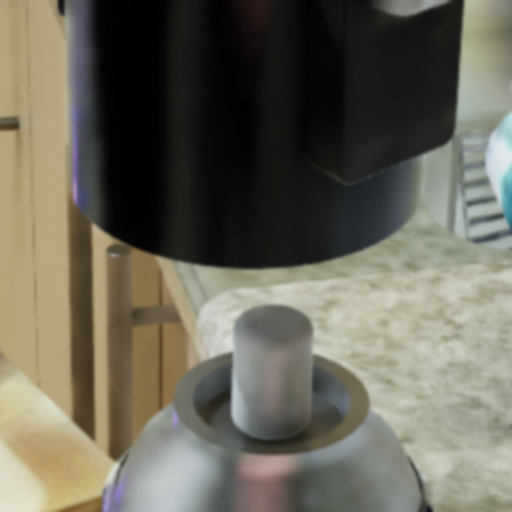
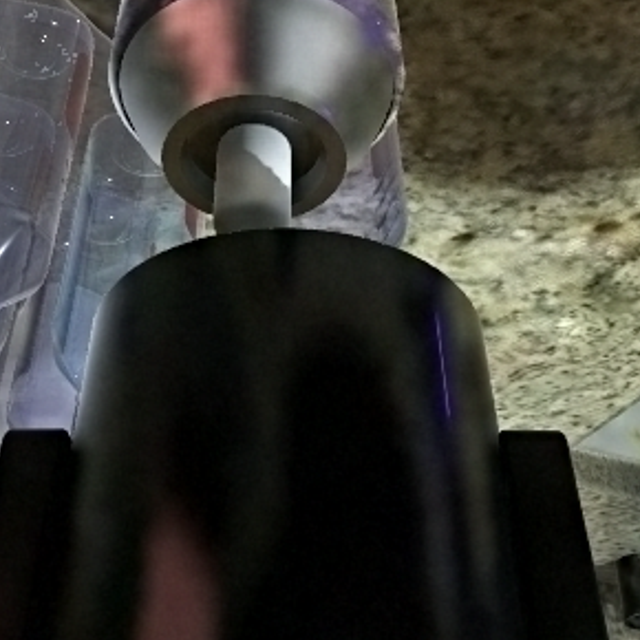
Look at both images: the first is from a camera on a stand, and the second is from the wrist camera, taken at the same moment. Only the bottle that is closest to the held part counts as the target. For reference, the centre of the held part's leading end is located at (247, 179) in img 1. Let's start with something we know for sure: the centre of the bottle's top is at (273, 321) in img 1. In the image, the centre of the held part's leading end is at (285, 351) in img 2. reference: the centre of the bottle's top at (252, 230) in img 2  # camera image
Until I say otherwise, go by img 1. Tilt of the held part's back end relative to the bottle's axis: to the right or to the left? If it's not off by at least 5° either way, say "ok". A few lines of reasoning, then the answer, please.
Leading end at (247, 179)
20 mm back along its center line: (249, 55)
If it were straight, that would be at (250, 54)
The difference has a component of 0.4 px to the left
At about 7.09 px/mm, that's 0.4 / 7.09 = 0.1 mm
Its back end leans asin(0.1 / 20) = 0° that way
Answer: ok
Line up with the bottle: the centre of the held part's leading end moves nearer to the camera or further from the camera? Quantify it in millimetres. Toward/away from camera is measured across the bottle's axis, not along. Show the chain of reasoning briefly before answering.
Img 1: leading end at (247, 179), bottle at (273, 321)
Img 2: leading end at (285, 351), bottle at (252, 230)
Let g be the gap along the axis, d the offset away from img 1's camera, and s the offset to the right in img 1
s ≈ -4.3 mm
In img 1 it looks 20.5 mm out along the axis: 0.86 g + 0.52 d = 20.5
In img 2 it looks 4.9 mm across the axis (right is positive): 0.81 d - 0.58 s = 4.9
Solving: g = 22.0 mm, d = 3.0 mm
Answer: Nearer, 3.0 mm
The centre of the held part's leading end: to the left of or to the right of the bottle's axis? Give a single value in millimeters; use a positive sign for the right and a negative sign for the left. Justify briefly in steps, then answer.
Leading end at (247, 179), bottle at (273, 321)
Gap along the axis ≈ 22.2 mm
Pushed straight on, it lands at (245, 310)
Its miss has a component of 28.5 px to the left
Scale that way ≈ 6.69 px/mm
Offset = 28.5 / 6.69 = 4.3 mm
Answer: -4.3
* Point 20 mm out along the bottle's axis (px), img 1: (276, 203)
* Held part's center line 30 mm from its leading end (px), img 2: (284, 583)
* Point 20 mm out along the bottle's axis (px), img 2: (249, 343)
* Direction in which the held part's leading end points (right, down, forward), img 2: [0.03, -0.72, 0.70]
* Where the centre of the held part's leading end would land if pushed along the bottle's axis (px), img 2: (285, 224)
